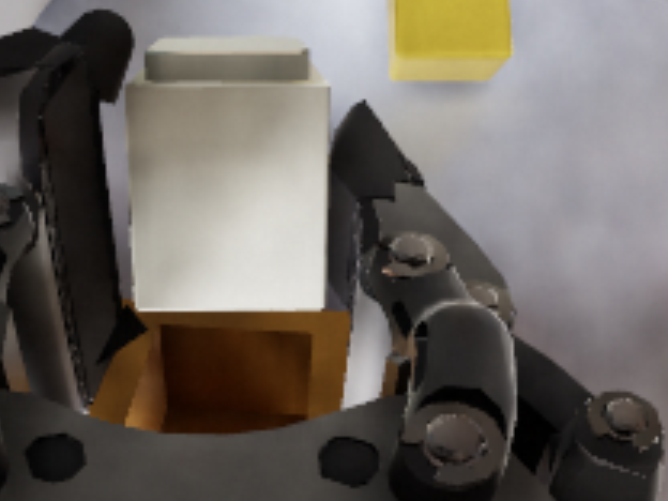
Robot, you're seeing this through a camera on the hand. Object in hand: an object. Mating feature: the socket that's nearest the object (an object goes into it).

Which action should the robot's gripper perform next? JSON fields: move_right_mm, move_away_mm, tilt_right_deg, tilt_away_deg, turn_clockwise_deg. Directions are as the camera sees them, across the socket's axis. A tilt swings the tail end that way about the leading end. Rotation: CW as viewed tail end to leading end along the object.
{"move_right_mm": -2.1, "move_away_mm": 0.5, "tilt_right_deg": -1, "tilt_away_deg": -13, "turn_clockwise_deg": 7}
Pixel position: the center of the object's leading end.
x=230, y=275
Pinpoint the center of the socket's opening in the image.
x=224, y=380
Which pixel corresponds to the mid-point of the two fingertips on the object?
x=230, y=143
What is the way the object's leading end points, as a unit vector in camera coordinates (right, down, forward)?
[0.00, 0.98, 0.20]
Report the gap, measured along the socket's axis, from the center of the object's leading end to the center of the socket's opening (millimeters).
25.5 mm
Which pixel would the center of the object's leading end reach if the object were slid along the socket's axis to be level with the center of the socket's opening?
x=234, y=381
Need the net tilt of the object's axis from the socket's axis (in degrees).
12.7°
